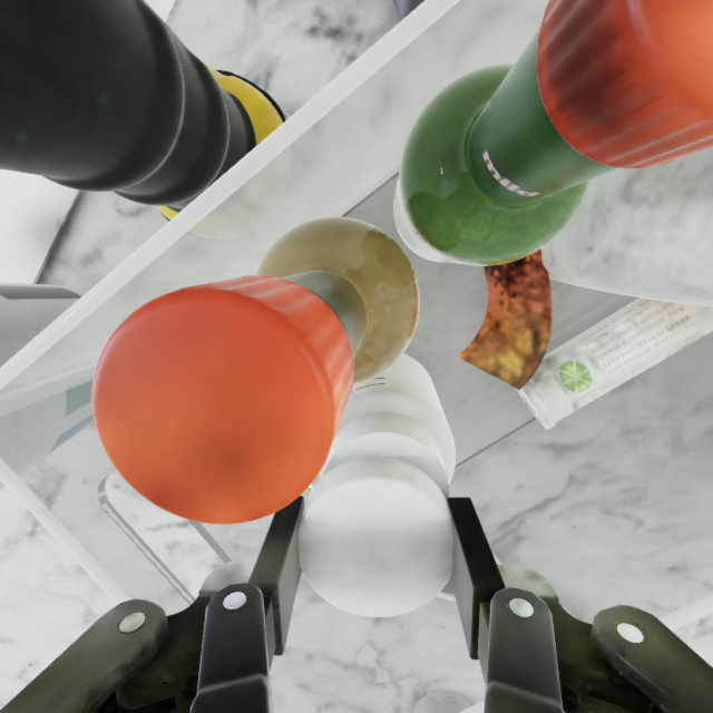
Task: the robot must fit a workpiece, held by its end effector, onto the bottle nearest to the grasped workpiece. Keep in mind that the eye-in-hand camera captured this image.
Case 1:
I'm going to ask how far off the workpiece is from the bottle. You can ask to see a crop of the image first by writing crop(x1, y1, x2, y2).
crop(250, 360, 540, 650)
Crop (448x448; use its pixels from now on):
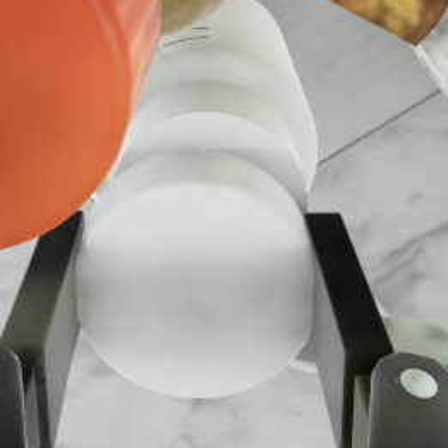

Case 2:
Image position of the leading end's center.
[194, 252]

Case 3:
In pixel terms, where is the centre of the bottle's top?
[207, 204]

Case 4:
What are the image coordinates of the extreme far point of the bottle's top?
[204, 290]

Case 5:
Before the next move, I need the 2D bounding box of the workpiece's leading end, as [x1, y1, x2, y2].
[82, 148, 308, 349]

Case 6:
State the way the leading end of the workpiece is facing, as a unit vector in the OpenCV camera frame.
[0.04, -0.22, 0.97]

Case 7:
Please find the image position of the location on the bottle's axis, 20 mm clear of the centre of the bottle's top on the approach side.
[206, 265]

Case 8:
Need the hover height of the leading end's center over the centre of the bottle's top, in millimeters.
1.9 mm

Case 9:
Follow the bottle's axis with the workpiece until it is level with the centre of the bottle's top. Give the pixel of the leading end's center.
[195, 247]

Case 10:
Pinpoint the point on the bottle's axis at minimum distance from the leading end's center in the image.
[207, 208]

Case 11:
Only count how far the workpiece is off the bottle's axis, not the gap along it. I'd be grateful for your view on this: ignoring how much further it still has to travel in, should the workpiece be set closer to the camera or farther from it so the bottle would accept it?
closer

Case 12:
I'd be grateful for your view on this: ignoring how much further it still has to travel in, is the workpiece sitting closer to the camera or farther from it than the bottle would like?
farther

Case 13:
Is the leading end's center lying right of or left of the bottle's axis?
left

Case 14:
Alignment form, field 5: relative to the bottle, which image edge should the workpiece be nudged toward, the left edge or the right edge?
Right edge
